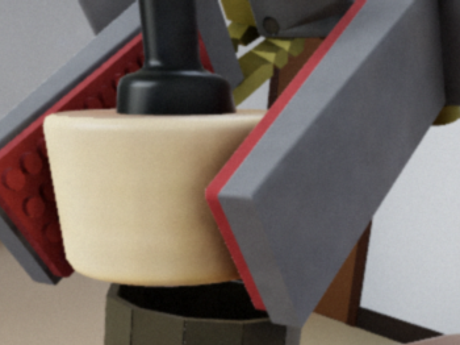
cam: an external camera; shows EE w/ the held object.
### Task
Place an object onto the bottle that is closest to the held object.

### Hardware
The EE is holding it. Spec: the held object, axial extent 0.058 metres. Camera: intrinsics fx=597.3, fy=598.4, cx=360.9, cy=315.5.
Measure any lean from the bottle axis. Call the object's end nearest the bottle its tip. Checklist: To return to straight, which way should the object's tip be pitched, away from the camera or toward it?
The tip should be pitched 6° toward the camera.
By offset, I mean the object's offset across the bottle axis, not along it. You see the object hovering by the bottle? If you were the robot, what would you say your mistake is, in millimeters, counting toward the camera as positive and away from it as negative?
-2.0 mm
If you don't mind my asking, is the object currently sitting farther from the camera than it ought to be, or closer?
farther
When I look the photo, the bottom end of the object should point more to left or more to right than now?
left
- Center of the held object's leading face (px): [191, 253]
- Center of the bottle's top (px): [209, 296]
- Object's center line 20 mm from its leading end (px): [179, 127]
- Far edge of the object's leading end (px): [193, 228]
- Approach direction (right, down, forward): [-0.14, 0.96, 0.24]
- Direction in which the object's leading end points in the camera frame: [-0.01, 0.93, 0.36]
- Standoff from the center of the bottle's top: 6.5 mm
